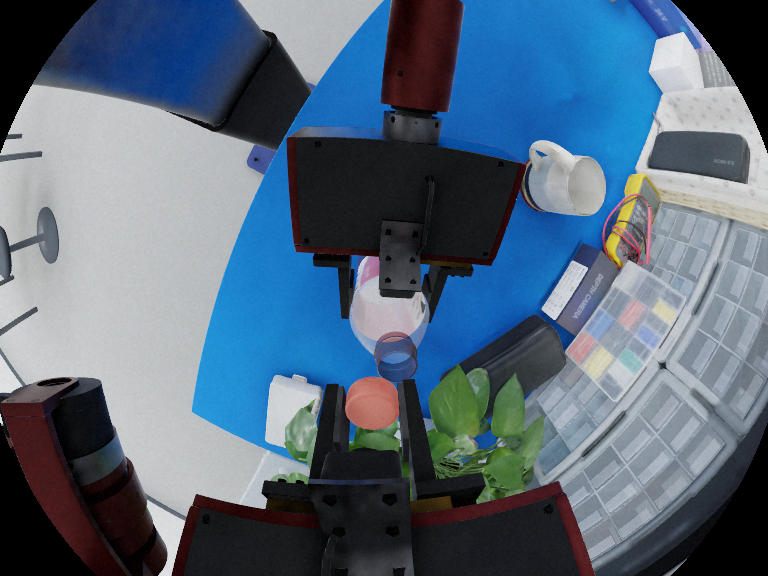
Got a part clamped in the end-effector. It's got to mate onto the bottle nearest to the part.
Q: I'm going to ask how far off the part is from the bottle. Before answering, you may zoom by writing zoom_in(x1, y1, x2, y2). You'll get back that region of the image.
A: zoom_in(290, 270, 460, 440)
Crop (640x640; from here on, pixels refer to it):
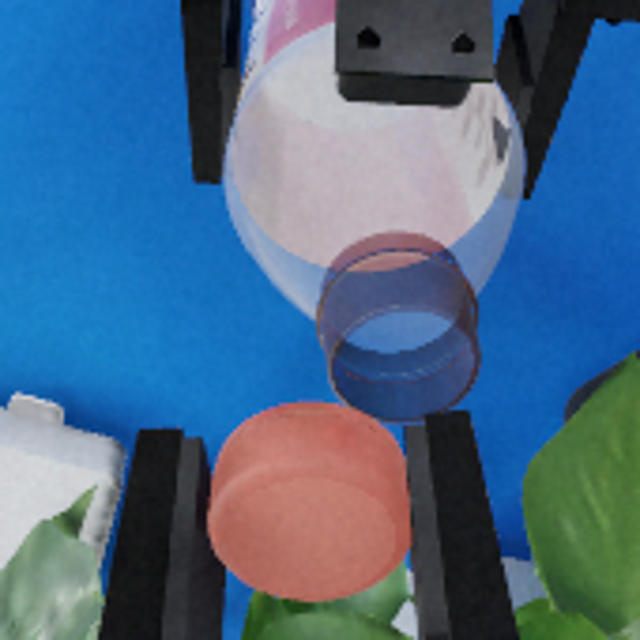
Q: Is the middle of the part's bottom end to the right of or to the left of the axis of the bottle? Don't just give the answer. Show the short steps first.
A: Leading end at (311, 474), bottle at (404, 367)
Gap along the axis ≈ 15.2 mm
Pushed straight on, it lands at (310, 413)
Its miss has a component of 98.1 px to the left
Scale that way ≈ 6.11 px/mm
Offset = 98.1 / 6.11 = 16.1 mm
Answer: Left
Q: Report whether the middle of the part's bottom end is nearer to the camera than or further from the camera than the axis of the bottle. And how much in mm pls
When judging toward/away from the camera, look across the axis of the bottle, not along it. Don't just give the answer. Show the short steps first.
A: Leading end at (311, 474), bottle at (404, 367)
Gap along the axis ≈ 15.2 mm
Pushed straight on, it lands at (310, 413)
Its miss has a component of 38.5 px further from the camera
Scale that way ≈ 4.73 px/mm
Offset = 38.5 / 4.73 = 8.1 mm
Answer: 8.1 mm further
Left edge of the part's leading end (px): (216, 478)
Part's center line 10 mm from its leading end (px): (311, 517)
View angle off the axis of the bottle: 37°
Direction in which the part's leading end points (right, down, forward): [-0.03, -0.32, 0.95]
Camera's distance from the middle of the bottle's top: 17.3 cm
